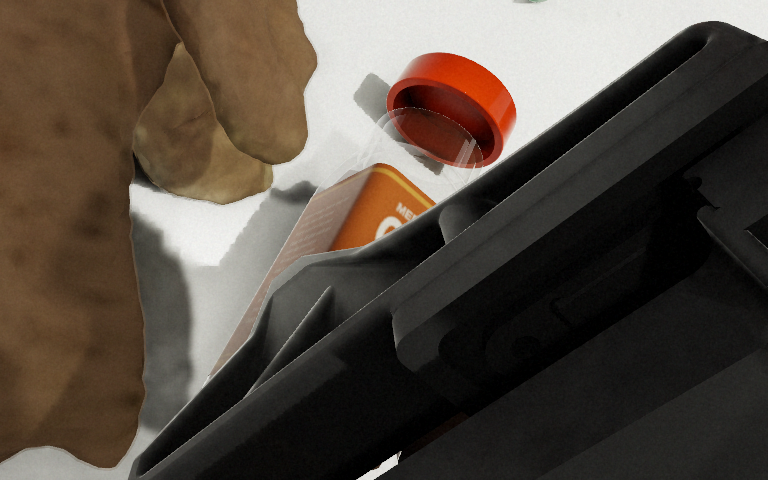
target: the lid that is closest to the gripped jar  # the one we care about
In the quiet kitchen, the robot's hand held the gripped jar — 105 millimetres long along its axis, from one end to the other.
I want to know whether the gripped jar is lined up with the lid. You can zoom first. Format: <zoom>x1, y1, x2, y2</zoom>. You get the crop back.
<zoom>350, 20, 630, 300</zoom>
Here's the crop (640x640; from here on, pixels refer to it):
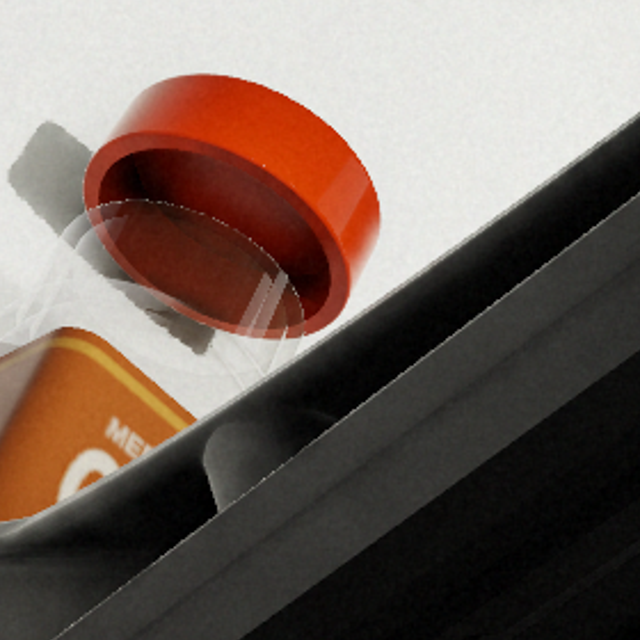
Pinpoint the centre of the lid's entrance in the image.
[212, 242]
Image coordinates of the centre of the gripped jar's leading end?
[178, 297]
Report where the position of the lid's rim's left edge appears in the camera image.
[102, 176]
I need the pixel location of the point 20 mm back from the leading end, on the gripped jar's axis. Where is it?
[128, 401]
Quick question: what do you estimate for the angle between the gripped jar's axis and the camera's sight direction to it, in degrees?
51.8 deg
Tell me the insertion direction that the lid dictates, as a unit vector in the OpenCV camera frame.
[0.47, -0.79, 0.39]
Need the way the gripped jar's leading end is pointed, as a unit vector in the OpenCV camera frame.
[0.38, -0.79, 0.49]
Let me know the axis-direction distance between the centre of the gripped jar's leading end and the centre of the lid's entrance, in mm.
14 mm
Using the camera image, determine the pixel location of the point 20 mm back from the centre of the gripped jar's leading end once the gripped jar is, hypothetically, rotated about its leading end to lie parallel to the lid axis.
[114, 403]
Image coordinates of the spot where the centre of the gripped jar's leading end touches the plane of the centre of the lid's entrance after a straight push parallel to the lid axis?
[219, 228]
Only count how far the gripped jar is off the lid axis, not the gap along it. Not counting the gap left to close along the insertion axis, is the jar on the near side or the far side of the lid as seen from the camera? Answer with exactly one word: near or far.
near
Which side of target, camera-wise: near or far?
Near.
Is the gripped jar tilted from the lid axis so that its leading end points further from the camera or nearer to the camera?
further
